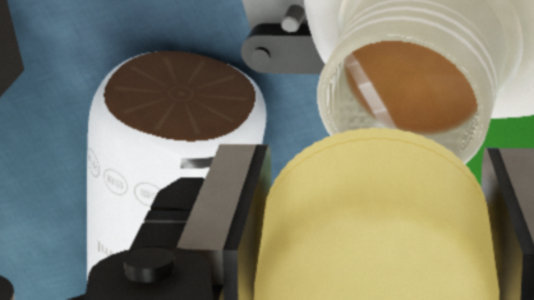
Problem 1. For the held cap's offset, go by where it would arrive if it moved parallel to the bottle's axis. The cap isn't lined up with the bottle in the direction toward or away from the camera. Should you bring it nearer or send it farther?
Nearer
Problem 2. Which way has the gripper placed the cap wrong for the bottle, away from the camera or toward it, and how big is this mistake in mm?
Away from the camera, 7.2 mm.
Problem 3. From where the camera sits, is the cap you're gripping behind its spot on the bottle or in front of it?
Behind
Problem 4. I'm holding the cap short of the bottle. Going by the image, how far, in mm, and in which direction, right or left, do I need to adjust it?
2.1 mm, left
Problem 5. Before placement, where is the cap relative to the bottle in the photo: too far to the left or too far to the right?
It's too far to the right.
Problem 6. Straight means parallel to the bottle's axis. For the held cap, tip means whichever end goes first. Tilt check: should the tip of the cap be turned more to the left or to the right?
right
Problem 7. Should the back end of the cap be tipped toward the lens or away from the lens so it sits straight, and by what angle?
Away from the lens, 8°
